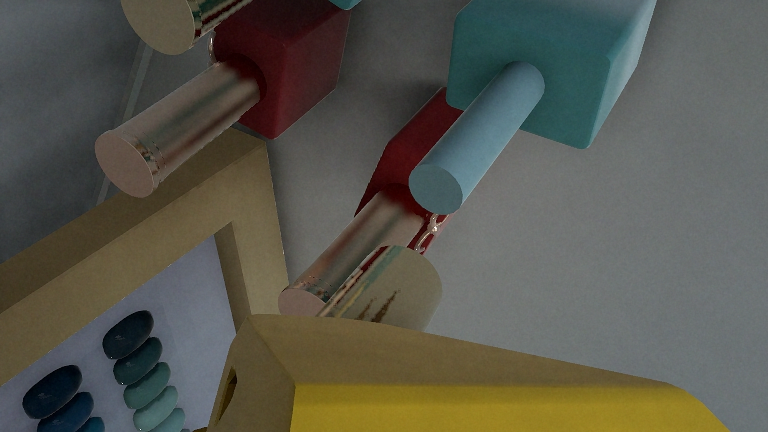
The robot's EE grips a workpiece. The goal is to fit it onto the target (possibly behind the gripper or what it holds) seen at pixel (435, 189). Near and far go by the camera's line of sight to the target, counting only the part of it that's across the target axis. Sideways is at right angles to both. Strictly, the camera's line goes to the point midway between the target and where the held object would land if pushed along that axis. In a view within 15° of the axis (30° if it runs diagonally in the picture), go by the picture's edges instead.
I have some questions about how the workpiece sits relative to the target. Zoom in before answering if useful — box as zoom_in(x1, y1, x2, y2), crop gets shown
zoom_in(340, 130, 580, 370)
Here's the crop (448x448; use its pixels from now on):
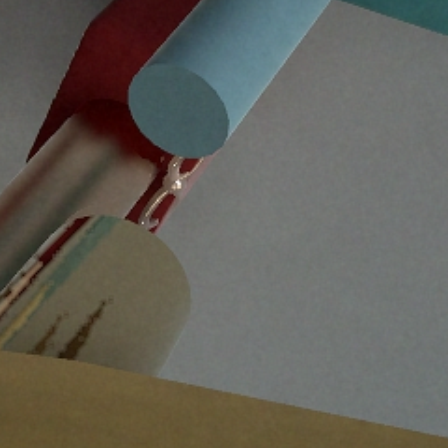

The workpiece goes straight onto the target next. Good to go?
No. Swing the workpiece's tail end 14 degrees farther from the camera, pivoting on its leading end. Shift the workpiece 5 mm left and 3 mm closer to the camera. Then guide it straight on.

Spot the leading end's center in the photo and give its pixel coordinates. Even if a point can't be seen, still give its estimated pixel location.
(113, 288)

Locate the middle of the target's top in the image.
(177, 111)

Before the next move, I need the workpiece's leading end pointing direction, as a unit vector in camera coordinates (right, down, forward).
[0.36, -0.41, 0.84]

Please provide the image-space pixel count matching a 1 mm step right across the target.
12.1

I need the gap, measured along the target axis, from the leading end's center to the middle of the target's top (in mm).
16

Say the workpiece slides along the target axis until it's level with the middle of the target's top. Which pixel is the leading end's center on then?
(203, 167)

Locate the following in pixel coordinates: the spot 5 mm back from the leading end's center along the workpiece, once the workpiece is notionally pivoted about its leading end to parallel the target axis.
(81, 330)

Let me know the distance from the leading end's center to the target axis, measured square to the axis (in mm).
6

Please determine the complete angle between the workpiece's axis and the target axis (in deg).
14
